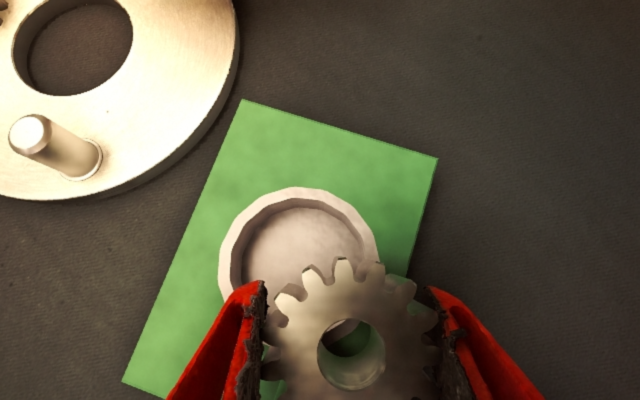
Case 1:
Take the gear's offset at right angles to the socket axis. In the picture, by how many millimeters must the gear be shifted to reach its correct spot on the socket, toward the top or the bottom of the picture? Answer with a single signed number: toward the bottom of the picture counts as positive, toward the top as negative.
-18.8 mm

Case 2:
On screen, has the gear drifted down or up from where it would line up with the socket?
Down

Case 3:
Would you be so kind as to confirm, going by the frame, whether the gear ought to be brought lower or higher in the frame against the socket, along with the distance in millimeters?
Higher, 18.8 mm

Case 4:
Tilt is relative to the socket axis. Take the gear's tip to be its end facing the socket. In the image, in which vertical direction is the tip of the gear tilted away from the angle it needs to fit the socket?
Up

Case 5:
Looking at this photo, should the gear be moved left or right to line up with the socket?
It should be moved left.

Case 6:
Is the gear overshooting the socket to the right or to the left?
right

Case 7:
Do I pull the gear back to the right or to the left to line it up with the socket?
left
